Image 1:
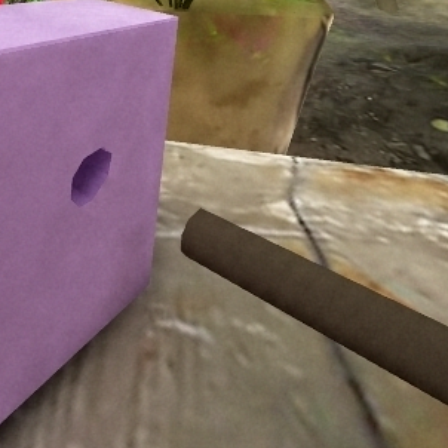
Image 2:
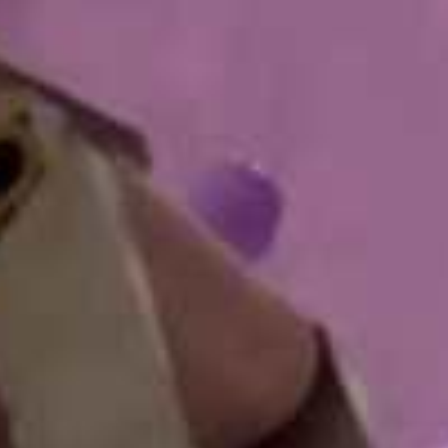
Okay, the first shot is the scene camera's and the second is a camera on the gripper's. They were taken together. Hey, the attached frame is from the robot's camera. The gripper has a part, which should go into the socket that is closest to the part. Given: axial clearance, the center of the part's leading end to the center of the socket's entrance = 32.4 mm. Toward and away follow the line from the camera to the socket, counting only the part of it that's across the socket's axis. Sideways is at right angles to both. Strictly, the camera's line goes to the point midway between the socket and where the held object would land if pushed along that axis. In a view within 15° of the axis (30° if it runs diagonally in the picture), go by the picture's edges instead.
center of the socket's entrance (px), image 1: [92, 176]
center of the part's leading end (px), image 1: [194, 231]
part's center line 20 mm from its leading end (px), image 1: [277, 274]
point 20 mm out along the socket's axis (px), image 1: [150, 208]
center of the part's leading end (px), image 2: [107, 171]
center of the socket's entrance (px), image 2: [223, 222]
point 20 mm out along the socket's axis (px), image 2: [154, 190]
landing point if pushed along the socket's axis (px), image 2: [222, 224]
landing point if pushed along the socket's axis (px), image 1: [92, 175]
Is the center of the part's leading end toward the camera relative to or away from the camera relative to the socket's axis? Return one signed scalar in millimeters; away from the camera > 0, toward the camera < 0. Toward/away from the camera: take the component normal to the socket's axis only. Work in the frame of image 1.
0
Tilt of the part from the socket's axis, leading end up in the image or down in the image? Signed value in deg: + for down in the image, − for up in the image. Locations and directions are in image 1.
1
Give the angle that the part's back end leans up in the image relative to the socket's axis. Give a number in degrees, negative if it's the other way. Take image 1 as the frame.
1
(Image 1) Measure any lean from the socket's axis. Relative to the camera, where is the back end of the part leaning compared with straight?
Toward the camera
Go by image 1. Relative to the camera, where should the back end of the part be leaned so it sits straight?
Away from the camera
